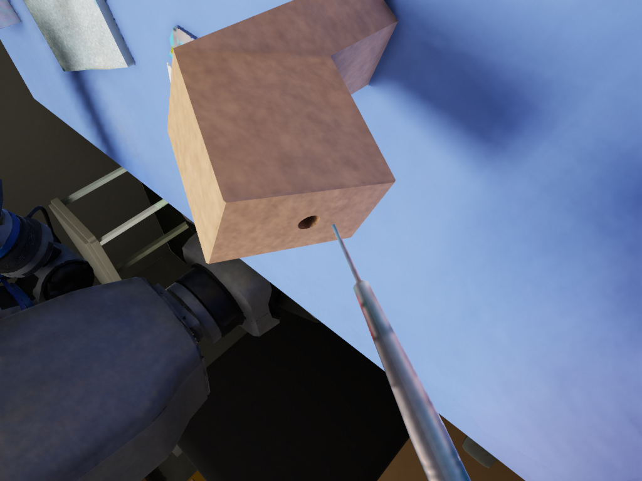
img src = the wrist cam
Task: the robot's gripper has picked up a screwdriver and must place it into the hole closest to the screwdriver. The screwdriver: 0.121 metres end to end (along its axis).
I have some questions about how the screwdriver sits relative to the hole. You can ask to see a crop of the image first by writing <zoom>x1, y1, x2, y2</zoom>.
<zoom>270, 180, 380, 290</zoom>
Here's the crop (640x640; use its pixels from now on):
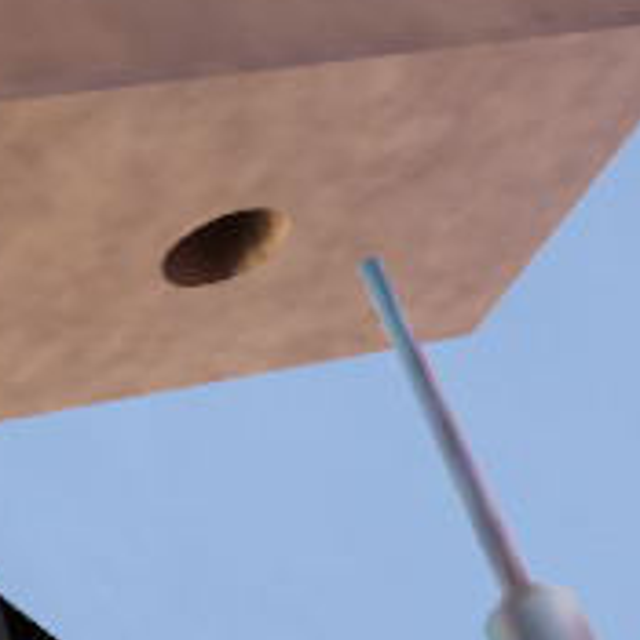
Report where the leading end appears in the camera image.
(368, 263)
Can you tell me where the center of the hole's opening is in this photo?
(224, 248)
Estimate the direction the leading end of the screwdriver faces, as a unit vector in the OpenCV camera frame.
[-0.37, -0.85, 0.38]
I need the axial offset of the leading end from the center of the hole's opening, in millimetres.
2 mm
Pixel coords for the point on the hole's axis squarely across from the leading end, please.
(240, 285)
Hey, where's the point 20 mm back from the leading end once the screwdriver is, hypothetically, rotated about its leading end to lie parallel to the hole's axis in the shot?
(528, 627)
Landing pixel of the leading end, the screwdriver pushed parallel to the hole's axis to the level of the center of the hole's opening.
(352, 227)
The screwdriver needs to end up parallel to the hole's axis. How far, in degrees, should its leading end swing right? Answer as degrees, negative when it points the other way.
+0.8
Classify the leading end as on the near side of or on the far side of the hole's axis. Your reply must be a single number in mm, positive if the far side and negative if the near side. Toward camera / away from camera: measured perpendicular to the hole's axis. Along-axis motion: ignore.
+4
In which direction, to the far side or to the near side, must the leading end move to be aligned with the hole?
near side
